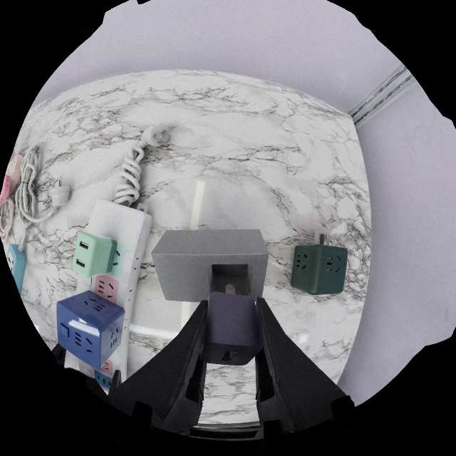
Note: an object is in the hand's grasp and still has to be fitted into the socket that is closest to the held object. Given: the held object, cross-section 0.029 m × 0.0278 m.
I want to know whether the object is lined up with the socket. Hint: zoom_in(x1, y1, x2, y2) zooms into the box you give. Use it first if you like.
zoom_in(130, 240, 290, 400)
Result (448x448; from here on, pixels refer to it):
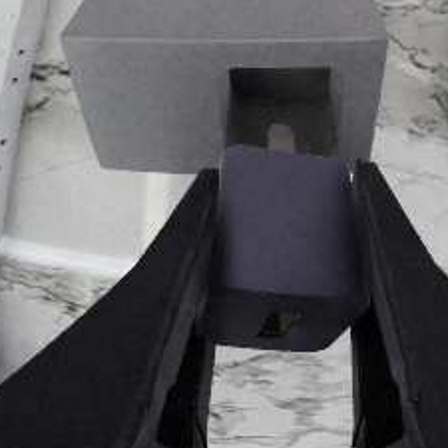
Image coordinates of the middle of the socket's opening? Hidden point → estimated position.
[281, 117]
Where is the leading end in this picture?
[274, 143]
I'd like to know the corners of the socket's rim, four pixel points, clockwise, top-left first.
[214, 68], [346, 66], [337, 158], [224, 159]
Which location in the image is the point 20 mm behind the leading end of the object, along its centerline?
[275, 206]
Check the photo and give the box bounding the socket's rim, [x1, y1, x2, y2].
[214, 66, 346, 159]
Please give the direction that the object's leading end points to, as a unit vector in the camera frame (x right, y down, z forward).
[-0.01, -0.42, 0.91]
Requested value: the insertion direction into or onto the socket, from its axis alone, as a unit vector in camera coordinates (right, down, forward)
[-0.01, -0.43, 0.91]
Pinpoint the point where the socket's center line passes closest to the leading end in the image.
[281, 141]
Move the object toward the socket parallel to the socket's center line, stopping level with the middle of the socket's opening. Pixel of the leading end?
[274, 119]
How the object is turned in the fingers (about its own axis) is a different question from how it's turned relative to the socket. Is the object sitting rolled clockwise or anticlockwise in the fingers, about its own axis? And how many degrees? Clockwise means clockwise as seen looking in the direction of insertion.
14 degrees clockwise
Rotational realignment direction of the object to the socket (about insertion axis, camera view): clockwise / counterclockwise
counterclockwise
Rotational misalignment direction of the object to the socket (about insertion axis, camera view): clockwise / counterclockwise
clockwise
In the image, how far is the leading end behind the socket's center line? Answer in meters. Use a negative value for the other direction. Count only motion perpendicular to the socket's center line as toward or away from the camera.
0.001
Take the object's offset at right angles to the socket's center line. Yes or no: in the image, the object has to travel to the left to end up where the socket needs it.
No
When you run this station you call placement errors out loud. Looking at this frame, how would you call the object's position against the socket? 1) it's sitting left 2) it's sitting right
1
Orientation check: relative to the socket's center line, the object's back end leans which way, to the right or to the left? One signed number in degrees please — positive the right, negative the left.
0
